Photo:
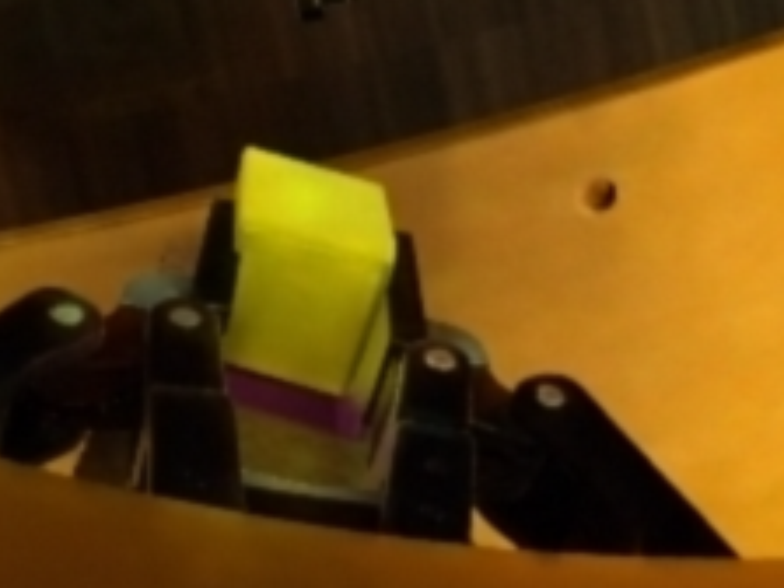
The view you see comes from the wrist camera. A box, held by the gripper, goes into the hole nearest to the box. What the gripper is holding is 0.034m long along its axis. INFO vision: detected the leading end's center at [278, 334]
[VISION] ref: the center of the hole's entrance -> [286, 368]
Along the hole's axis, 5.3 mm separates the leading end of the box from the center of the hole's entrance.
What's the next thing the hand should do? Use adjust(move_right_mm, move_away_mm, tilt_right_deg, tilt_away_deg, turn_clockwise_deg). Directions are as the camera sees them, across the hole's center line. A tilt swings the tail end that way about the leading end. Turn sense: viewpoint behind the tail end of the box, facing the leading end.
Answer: adjust(3.6, -3.6, 0, 0, 0)
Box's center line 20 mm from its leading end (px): [299, 261]
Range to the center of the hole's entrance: 21.8 cm
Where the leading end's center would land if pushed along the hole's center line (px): [273, 352]
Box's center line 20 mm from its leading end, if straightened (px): [299, 260]
